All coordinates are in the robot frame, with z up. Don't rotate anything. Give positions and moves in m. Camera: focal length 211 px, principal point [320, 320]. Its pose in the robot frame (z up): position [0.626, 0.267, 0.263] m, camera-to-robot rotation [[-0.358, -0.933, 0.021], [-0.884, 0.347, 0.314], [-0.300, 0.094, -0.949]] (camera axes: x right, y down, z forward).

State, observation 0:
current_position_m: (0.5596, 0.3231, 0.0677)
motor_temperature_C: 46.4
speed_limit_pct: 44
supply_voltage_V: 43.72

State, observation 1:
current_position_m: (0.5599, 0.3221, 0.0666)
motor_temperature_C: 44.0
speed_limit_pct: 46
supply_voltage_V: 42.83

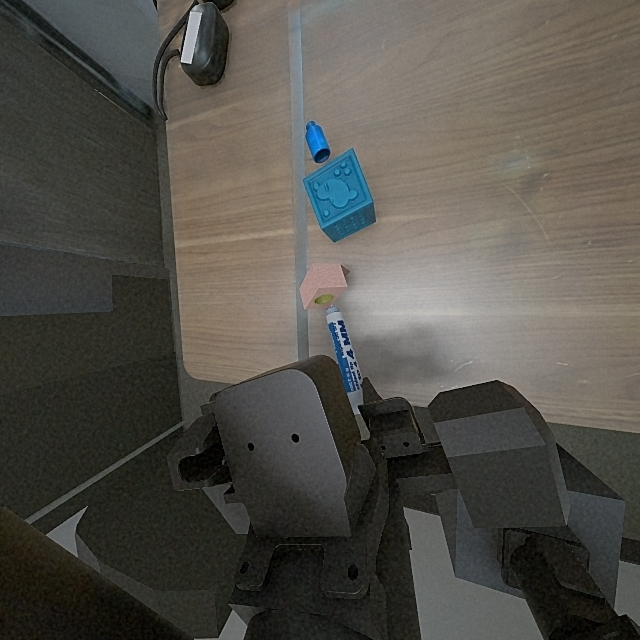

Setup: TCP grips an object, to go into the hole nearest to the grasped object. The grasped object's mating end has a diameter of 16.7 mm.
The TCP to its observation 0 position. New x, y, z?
(0.5596, 0.3231, 0.0677)
